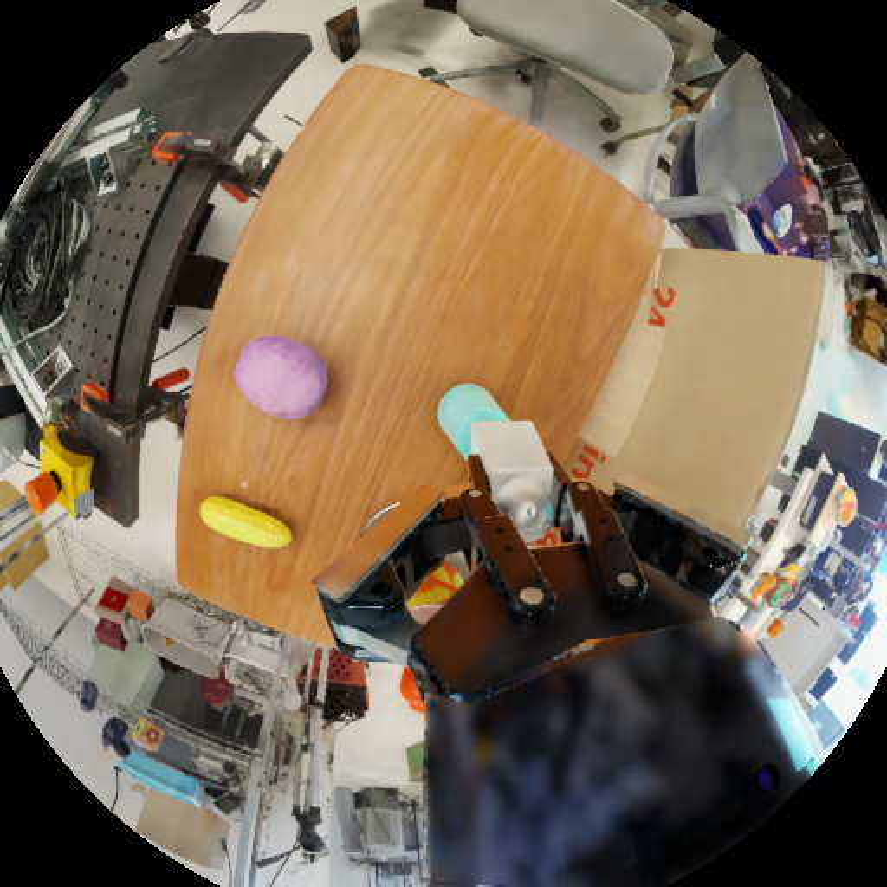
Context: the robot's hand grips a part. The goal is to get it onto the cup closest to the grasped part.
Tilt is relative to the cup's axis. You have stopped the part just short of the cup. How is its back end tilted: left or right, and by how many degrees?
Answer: Left, 7.2°
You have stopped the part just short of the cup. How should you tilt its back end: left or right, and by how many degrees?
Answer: Right, 7.2°
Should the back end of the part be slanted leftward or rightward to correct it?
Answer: It should be slanted rightward.
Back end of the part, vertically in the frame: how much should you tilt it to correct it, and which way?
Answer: 2.8°, up
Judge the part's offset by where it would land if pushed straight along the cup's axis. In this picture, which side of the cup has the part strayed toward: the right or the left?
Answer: It has strayed toward the right.
